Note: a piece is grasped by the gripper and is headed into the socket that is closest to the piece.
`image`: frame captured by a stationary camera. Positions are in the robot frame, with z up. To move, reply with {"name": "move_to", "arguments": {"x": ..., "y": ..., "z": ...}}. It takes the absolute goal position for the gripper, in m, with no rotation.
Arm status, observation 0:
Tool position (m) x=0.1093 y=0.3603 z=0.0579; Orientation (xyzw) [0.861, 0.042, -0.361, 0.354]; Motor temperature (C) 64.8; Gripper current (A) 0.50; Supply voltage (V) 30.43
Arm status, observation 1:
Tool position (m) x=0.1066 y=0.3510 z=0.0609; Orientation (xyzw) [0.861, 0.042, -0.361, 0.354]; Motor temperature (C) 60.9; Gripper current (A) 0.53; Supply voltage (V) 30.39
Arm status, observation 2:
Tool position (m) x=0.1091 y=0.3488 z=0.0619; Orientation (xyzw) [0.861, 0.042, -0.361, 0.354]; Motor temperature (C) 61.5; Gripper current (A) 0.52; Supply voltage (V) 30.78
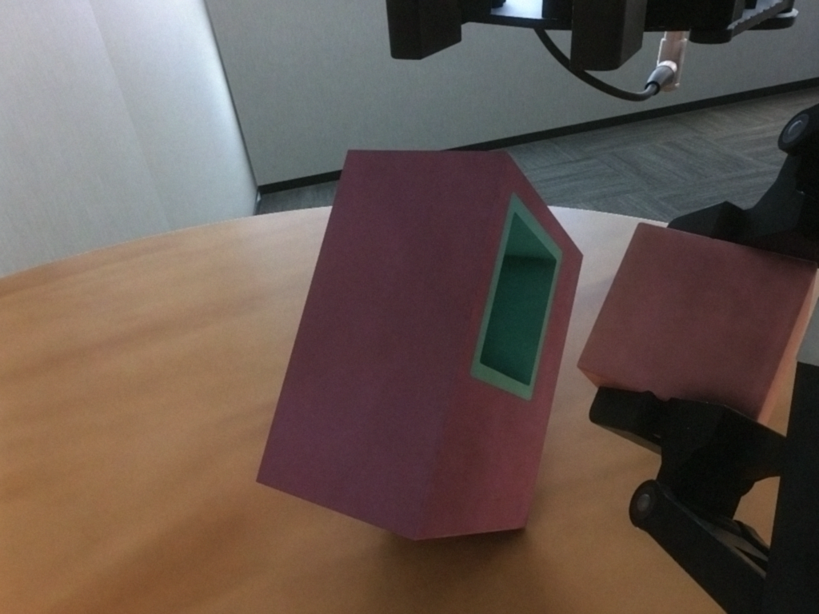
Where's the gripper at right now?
x=0.1091 y=0.3488 z=0.0619
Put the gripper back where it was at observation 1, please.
{"name": "move_to", "arguments": {"x": 0.1066, "y": 0.3510, "z": 0.0609}}
